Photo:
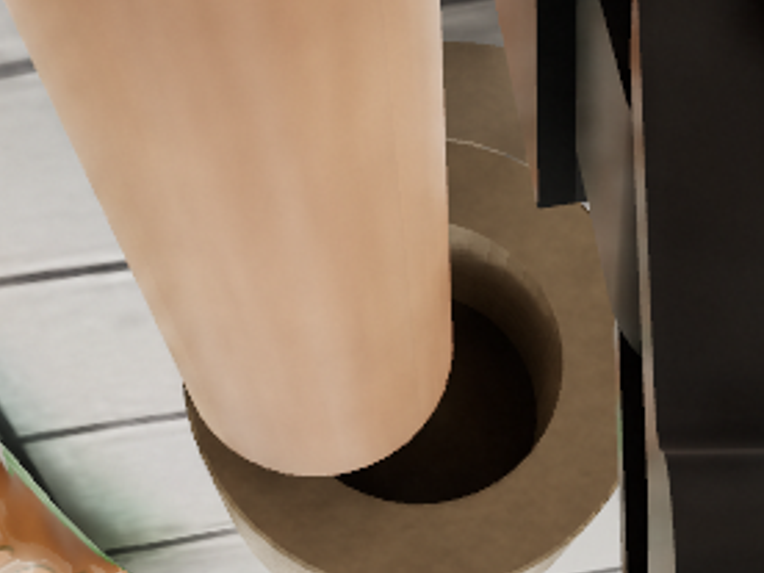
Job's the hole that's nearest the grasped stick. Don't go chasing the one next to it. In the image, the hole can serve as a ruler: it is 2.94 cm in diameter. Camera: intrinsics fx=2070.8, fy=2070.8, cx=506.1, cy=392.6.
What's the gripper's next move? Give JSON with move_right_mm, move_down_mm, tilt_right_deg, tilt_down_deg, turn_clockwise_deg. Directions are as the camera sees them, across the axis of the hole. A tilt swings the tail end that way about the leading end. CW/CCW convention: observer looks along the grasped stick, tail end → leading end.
{"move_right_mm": 10.0, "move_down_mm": -0.4, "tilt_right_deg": 3, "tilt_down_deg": 6, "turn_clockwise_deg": 0}

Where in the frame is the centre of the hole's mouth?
[418, 360]

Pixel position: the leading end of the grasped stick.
[318, 351]

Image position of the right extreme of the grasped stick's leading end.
[451, 351]

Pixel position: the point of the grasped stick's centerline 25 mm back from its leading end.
[297, 265]

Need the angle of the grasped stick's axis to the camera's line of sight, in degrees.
18.0

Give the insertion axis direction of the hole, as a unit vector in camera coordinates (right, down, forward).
[-0.07, 0.18, 0.98]

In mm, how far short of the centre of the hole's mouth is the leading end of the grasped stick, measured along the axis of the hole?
Hard to tell from nearly end-on: roughly 0 to 15 mm. A side view would settle it.

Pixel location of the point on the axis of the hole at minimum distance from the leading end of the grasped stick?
[420, 349]
